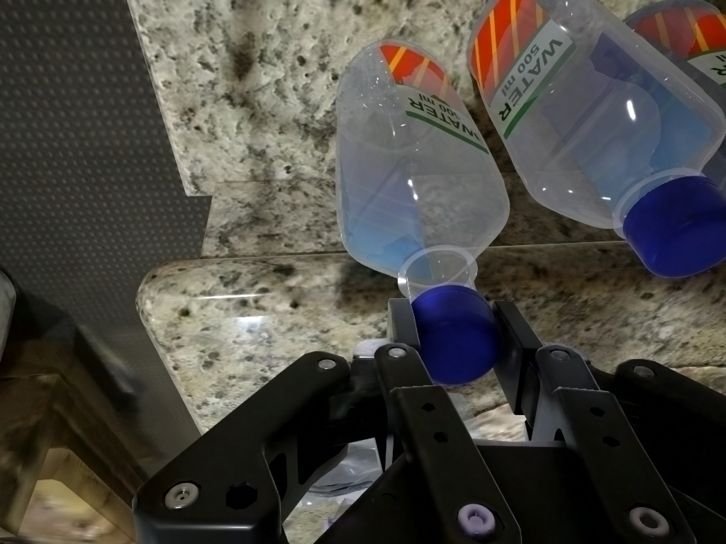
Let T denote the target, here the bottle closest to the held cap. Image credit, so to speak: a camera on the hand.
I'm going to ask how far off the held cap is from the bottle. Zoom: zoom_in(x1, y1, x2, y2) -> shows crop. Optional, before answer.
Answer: zoom_in(390, 260, 520, 390)
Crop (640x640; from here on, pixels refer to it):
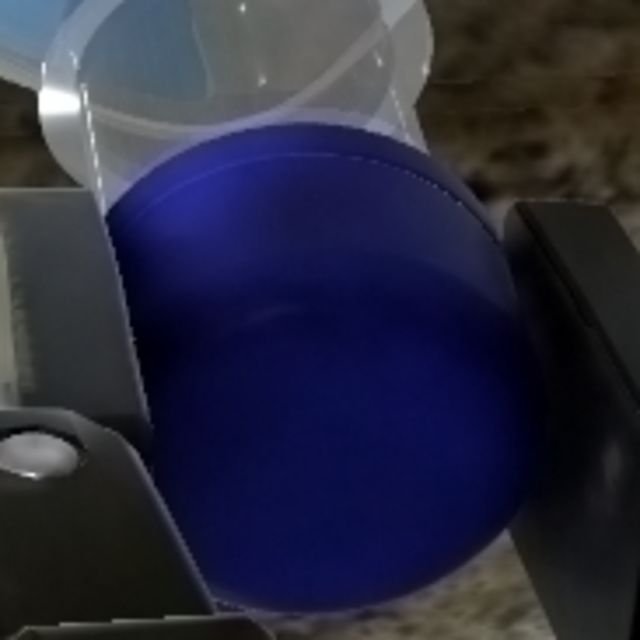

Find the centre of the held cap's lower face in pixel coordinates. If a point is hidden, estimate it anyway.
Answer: (286, 300)

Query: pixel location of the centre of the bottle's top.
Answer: (268, 223)

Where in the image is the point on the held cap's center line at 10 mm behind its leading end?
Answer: (305, 386)

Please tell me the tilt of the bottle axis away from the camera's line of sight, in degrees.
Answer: 52.7

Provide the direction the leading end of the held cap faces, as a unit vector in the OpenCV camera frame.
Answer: [0.02, -0.50, 0.86]

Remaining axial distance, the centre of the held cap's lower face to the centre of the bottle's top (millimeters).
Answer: 7.2 mm

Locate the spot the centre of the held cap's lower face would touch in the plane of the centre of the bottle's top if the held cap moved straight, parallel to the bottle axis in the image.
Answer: (266, 222)

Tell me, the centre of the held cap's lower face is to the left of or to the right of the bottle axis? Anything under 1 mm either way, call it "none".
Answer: none

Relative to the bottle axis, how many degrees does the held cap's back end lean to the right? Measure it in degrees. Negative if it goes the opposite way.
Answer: -1.2

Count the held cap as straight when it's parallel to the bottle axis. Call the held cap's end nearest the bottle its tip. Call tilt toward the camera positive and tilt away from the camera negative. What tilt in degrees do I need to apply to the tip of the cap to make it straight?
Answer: +17.8°
